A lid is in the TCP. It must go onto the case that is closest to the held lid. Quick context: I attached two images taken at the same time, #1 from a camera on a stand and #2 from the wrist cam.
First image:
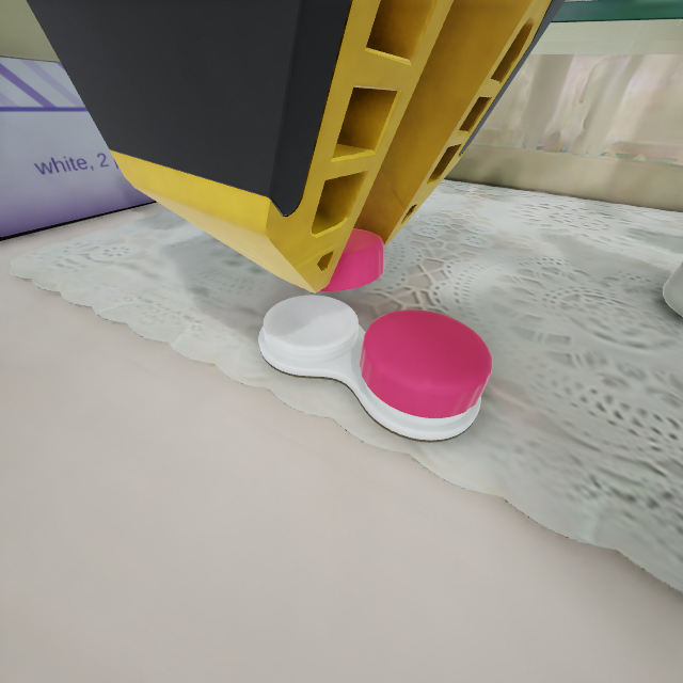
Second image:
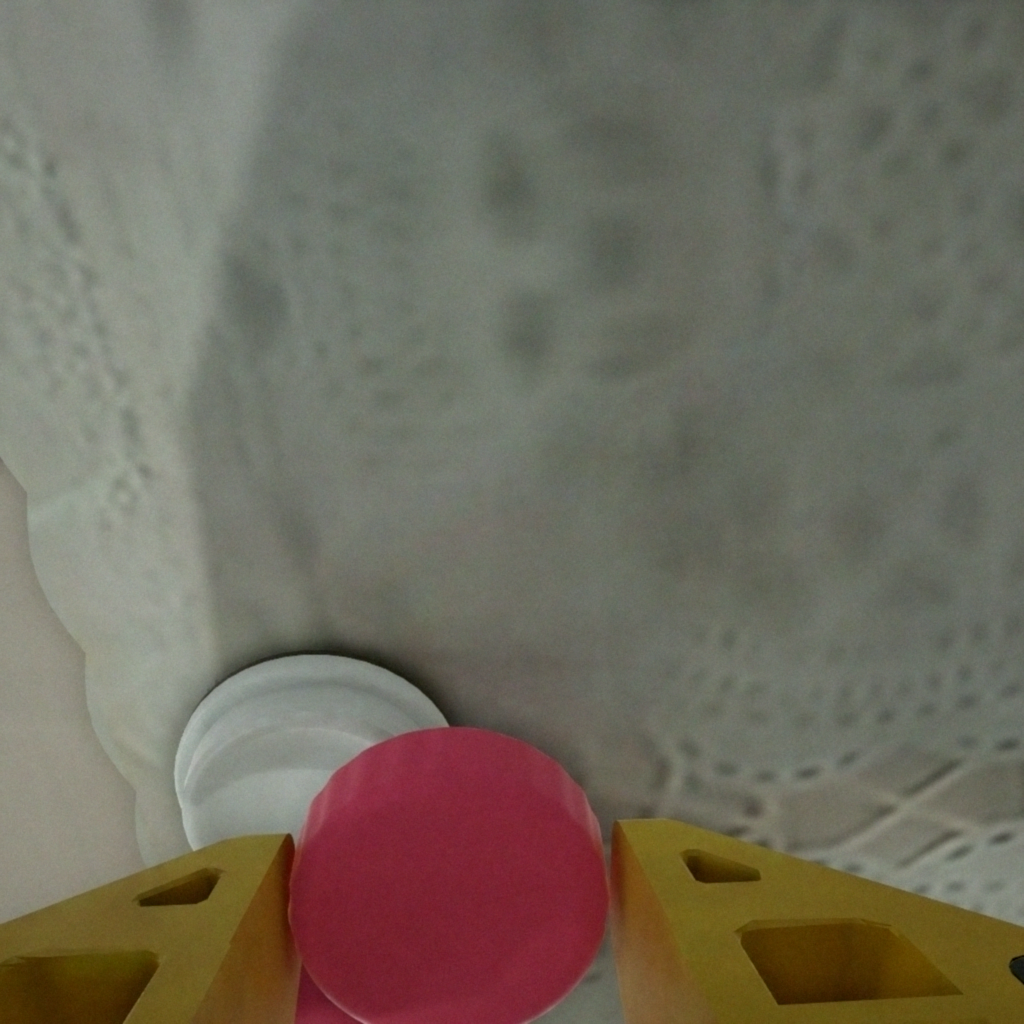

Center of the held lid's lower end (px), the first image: (335,270)
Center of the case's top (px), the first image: (311,318)
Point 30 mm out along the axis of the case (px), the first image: (308,202)
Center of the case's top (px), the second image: (312,819)
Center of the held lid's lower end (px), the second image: (450,859)
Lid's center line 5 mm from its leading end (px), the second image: (450,894)
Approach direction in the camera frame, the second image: [-0.06, -0.42, 0.90]
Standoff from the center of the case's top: 9 mm
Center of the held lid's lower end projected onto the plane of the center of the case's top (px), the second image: (450,798)
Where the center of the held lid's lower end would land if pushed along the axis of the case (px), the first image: (334,295)
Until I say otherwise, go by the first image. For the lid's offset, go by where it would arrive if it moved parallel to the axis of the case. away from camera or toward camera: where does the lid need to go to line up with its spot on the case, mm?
toward camera, 12 mm
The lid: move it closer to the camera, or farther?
Closer
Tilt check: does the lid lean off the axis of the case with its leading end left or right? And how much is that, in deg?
6 degrees right
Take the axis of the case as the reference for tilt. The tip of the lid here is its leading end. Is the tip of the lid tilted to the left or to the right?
The tip is tilted to the right.
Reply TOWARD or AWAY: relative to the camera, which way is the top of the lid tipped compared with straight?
AWAY
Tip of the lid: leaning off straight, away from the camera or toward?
Toward
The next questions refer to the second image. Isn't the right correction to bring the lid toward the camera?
No
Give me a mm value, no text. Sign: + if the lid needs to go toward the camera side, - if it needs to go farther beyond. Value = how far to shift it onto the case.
-4
